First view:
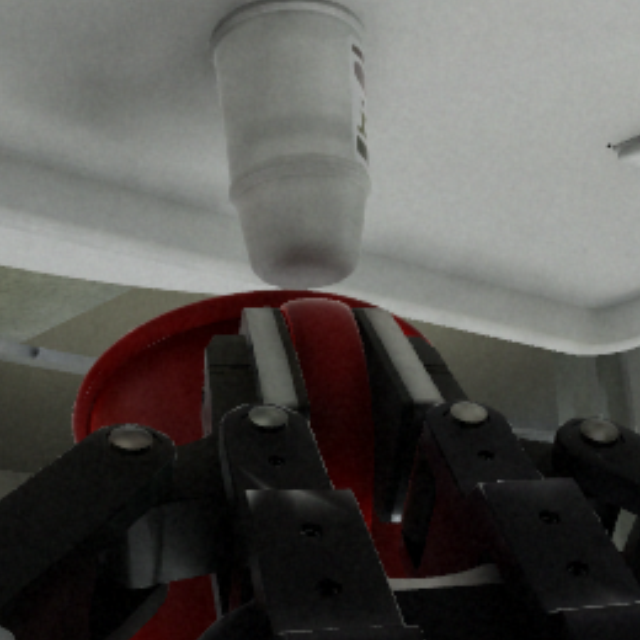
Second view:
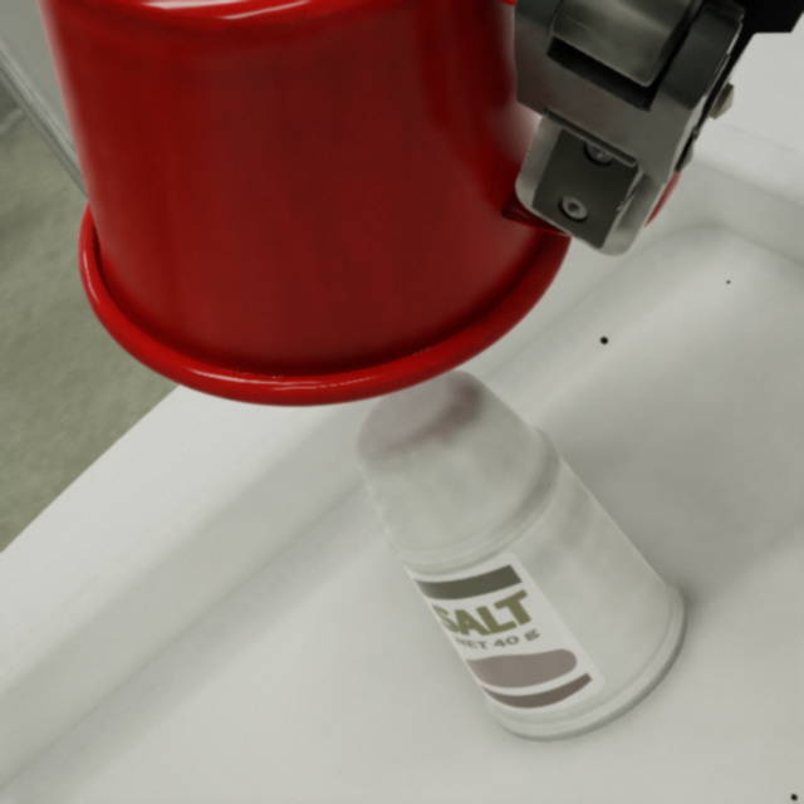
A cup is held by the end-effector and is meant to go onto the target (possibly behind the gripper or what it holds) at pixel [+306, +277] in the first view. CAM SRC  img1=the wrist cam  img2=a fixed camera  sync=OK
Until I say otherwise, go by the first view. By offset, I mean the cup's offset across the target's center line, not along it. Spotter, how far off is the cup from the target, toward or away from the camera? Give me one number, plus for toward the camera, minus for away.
-1 mm
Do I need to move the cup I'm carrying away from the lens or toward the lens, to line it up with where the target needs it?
I need to move it toward the lens.
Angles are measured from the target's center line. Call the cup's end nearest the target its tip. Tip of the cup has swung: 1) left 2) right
1
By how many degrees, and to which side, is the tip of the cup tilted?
4.1° to the left
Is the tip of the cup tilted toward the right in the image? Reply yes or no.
no
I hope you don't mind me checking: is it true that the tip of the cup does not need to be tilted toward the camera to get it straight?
No
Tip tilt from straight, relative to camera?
26.7° away from the camera.
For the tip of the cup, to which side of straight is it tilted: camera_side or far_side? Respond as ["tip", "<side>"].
["tip", "far_side"]
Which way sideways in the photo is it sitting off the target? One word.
left
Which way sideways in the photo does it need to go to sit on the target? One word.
right
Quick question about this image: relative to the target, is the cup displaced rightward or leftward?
It's displaced leftward.
